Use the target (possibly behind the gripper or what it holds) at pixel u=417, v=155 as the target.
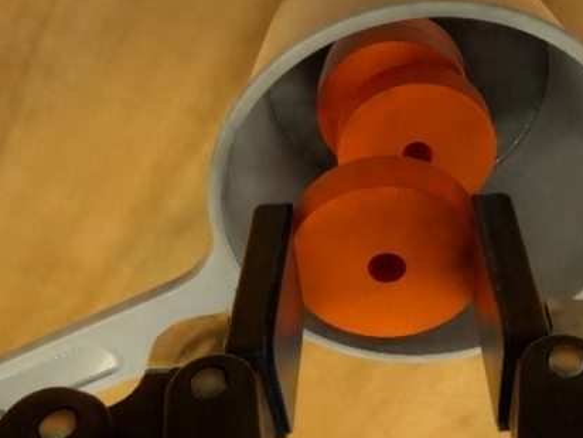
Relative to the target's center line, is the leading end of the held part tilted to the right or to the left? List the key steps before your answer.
Leading end at x=385, y=234
10 mm back along its center line: x=386, y=268
If it were straight, that would be at x=388, y=268
The difference has a component of 1.7 px to the left
At about 5.48 px/mm, that's 1.7 / 5.48 = 0.3 mm
Its tail end leans asin(0.3 / 10) = 2° that way, so its leading end points to the right
=> Right
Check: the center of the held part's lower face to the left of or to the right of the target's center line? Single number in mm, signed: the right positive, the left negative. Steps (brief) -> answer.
Leading end at x=385, y=234, target at x=417, y=155
Gap along the axis ≈ 30.8 mm
Pushed straight on, it lands at x=379, y=150
Its miss has a component of 37.0 px to the left
Scale that way ≈ 4.4 px/mm
Offset = 37.0 / 4.4 = 8.4 mm
=> -8.4
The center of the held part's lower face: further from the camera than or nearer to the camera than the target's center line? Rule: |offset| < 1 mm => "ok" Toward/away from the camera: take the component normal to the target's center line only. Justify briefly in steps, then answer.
Leading end at x=385, y=234, target at x=417, y=155
Gap along the axis ≈ 30.8 mm
Pushed straight on, it lands at x=379, y=150
Its miss has a component of 10.3 px nearer to the camera
Scale that way ≈ 3.75 px/mm
Offset = 10.3 / 3.75 = 2.7 mm
=> Nearer
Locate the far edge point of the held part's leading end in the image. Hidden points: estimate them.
x=395, y=301
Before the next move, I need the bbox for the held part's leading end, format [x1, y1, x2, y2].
[292, 154, 479, 302]
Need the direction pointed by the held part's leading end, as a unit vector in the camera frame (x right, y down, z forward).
[-0.01, -0.61, 0.79]
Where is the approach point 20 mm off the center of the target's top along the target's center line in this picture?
x=425, y=207
